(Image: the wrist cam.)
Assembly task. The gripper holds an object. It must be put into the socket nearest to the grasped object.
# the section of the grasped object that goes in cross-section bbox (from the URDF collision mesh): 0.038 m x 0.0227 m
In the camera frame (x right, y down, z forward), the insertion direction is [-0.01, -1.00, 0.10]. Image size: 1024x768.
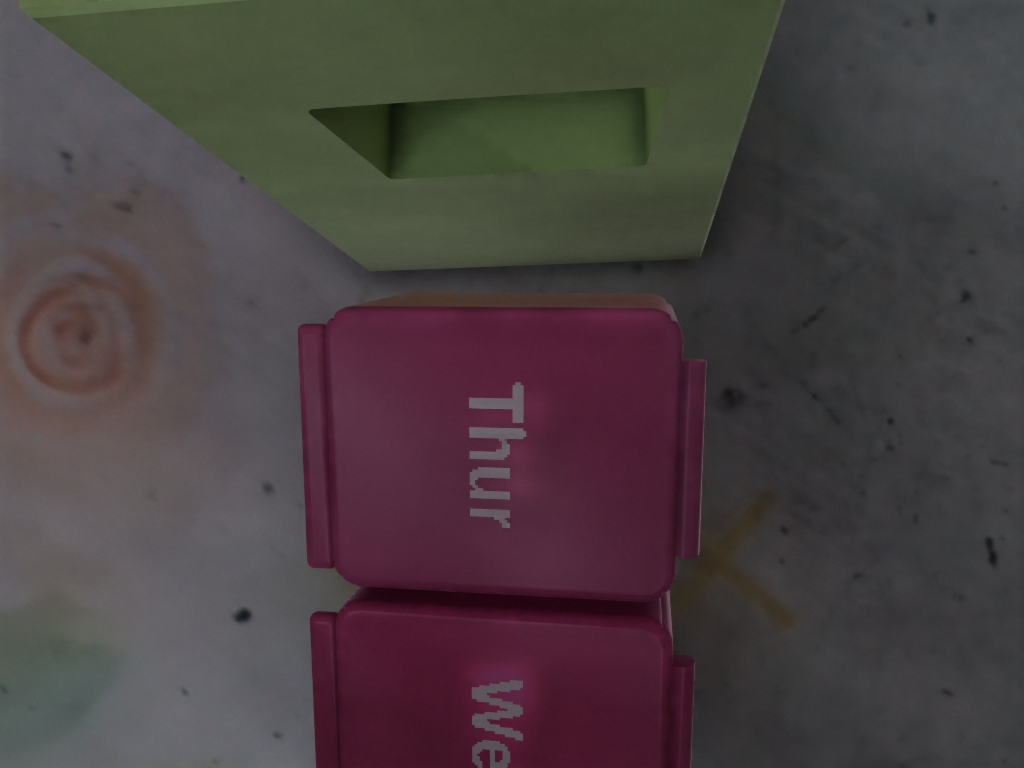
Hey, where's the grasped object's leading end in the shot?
[514, 298]

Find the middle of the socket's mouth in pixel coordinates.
[499, 139]

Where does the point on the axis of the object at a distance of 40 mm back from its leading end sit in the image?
[516, 663]

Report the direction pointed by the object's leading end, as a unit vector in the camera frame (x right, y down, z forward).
[0.00, -0.99, -0.16]

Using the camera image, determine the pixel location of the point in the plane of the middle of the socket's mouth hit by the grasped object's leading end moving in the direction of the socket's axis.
[513, 96]

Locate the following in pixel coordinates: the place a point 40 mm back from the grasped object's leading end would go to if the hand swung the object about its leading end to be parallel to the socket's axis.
[517, 701]

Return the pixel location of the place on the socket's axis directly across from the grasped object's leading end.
[500, 318]

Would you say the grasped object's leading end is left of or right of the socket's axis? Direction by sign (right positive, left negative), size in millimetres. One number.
1.5

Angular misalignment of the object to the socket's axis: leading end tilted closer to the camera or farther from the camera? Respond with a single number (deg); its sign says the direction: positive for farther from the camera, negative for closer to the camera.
-15

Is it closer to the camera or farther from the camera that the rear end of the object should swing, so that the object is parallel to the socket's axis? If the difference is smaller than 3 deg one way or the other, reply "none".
Closer

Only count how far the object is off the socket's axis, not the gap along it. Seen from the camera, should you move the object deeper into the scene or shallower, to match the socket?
Deeper

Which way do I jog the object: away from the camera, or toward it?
away
